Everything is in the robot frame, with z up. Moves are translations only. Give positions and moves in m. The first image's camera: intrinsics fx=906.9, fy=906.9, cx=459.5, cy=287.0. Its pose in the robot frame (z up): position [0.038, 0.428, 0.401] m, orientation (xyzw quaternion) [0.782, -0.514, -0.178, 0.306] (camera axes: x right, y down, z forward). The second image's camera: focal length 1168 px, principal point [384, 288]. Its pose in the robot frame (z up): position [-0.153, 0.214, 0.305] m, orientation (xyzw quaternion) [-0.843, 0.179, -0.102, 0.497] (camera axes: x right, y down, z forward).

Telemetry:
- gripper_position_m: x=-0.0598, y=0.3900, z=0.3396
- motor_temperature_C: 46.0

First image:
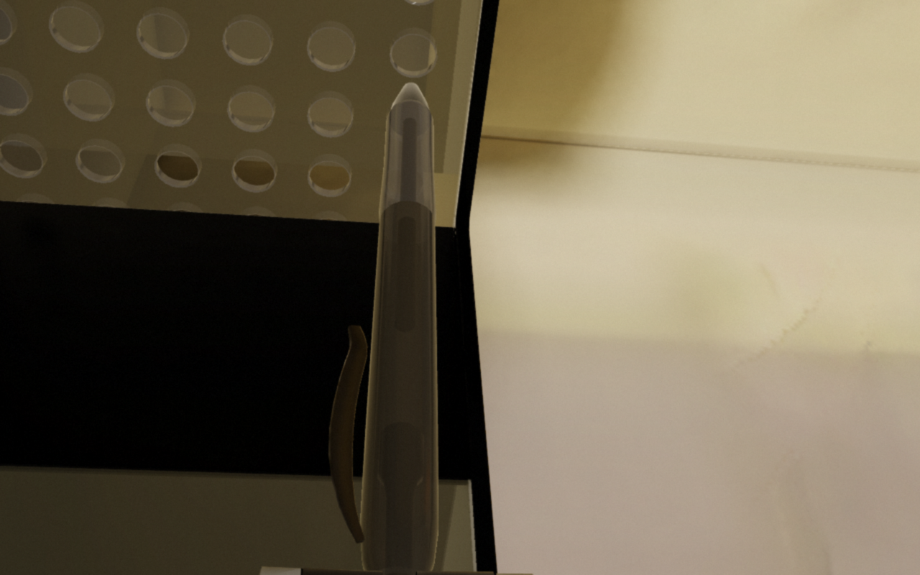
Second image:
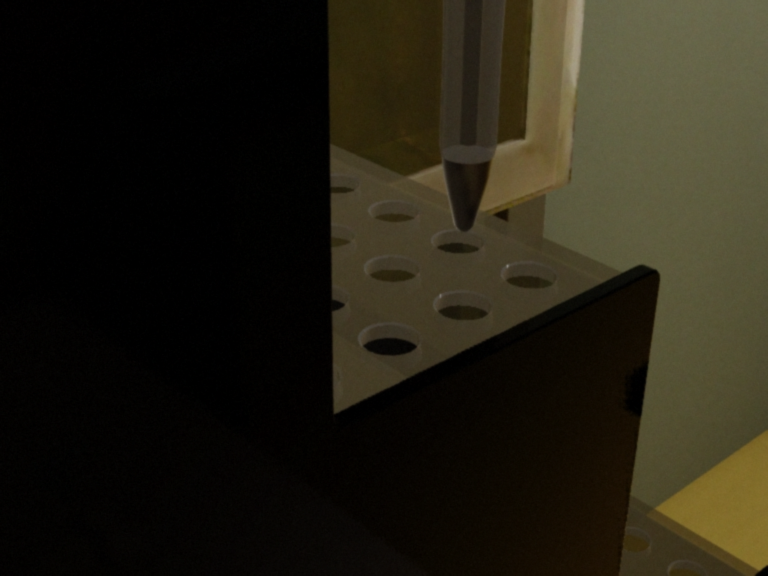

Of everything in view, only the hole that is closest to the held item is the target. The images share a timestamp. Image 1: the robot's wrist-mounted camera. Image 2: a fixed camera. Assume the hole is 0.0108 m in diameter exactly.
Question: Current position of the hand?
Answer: x=-0.0598, y=0.3900, z=0.3396
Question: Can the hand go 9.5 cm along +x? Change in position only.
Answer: x=0.0950, y=0.0000, z=0.0000
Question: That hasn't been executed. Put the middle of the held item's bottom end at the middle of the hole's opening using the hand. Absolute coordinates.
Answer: x=-0.0597, y=0.3894, z=0.3234
